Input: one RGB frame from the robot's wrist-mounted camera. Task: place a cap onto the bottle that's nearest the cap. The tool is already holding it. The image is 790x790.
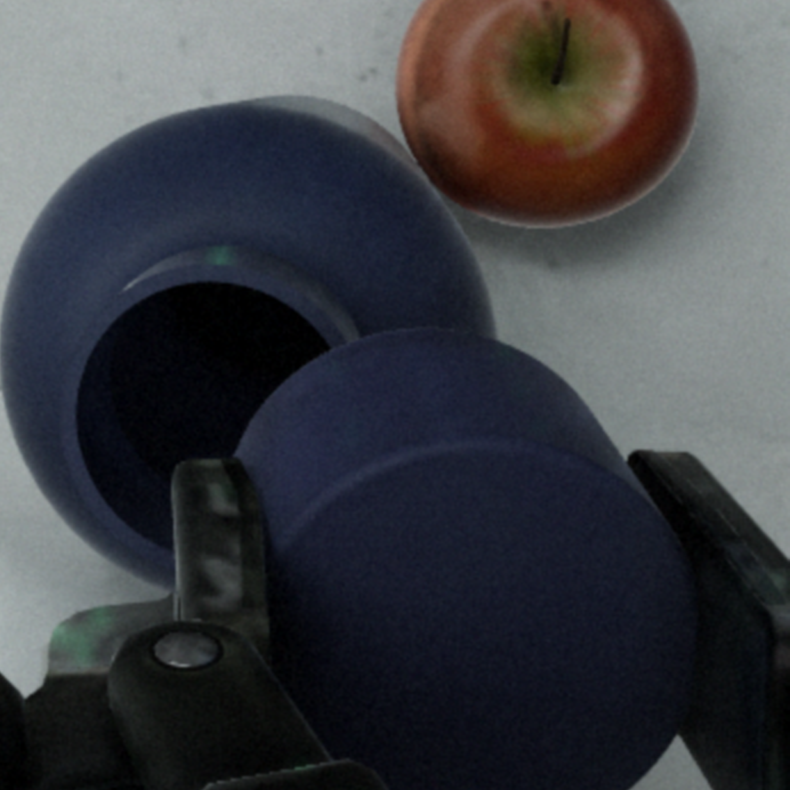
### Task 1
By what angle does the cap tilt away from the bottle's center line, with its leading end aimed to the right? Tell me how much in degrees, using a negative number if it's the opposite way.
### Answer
-8

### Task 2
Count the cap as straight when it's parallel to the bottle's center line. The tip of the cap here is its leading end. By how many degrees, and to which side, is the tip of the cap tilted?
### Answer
8° to the left
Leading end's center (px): x=418, y=508

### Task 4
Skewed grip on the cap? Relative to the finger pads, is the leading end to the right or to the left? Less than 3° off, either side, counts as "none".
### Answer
none

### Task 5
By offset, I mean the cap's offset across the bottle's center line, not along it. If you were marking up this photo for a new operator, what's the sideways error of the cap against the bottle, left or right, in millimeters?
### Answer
Right, 23.0 mm

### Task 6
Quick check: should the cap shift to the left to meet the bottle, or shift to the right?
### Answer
It should shift to the left.
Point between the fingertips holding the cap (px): x=428, y=534
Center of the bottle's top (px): x=212, y=420
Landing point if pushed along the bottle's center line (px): x=415, y=489
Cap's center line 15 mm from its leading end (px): x=446, y=581
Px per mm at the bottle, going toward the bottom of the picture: 8.6

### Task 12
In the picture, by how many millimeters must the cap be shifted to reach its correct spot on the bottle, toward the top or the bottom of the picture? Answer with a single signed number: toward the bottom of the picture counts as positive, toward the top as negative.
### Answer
-6.8 mm

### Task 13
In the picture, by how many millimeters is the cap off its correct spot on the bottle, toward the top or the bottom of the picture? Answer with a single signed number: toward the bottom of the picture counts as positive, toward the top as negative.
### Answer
+6.8 mm

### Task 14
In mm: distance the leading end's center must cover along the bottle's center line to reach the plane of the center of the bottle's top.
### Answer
Can't tell exactly when looking along the axis: about 1 to 21 mm. A side view would help.

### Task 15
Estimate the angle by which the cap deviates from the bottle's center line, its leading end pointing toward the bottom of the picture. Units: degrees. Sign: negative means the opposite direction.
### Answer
-13

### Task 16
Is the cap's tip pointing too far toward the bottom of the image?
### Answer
No
